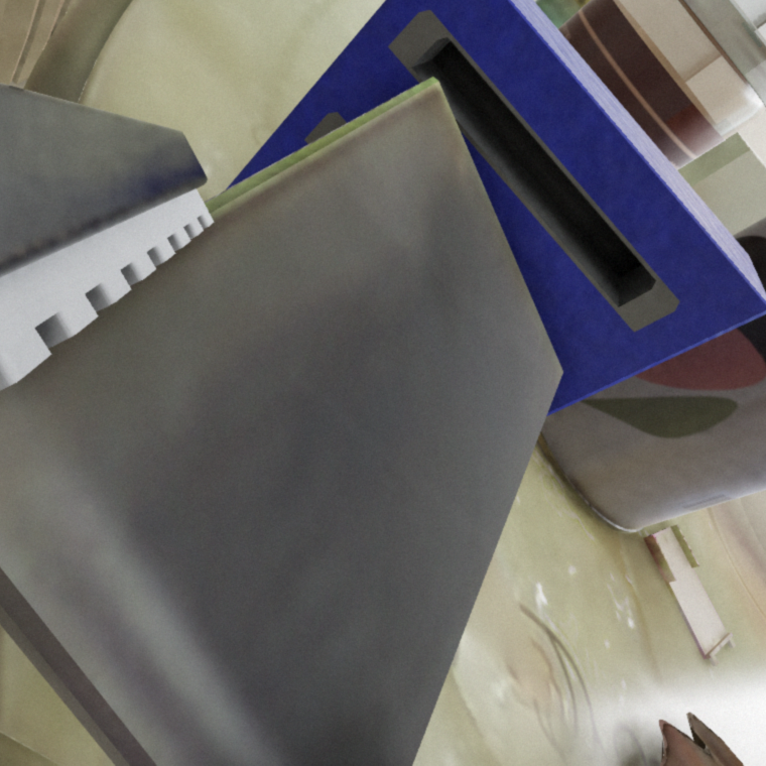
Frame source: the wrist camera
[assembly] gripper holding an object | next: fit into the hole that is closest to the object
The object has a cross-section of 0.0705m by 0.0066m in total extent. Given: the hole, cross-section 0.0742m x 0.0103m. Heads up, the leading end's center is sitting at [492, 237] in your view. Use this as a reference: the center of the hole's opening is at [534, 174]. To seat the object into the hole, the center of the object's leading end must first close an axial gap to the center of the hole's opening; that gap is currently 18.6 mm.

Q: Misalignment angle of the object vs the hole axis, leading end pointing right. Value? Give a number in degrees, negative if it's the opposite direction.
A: 4
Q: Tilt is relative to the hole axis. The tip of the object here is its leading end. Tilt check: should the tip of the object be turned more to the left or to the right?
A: left
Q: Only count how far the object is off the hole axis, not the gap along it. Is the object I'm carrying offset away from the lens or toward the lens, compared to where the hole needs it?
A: It's offset away from the lens.
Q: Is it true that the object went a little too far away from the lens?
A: Yes
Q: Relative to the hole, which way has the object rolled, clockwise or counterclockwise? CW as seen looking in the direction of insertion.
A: Clockwise
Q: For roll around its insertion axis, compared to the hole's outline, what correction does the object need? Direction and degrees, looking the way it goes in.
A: Counterclockwise 18°
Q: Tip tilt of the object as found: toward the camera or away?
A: As found, the tip is tilted 7° toward the camera.
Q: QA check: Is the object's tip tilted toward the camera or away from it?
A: The tip is tilted 7° toward the camera.
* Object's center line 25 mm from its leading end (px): [449, 294]
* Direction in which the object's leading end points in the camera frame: [0.51, -0.47, 0.72]
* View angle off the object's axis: 30 degrees
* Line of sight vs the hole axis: 16 degrees
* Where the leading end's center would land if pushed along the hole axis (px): [507, 210]
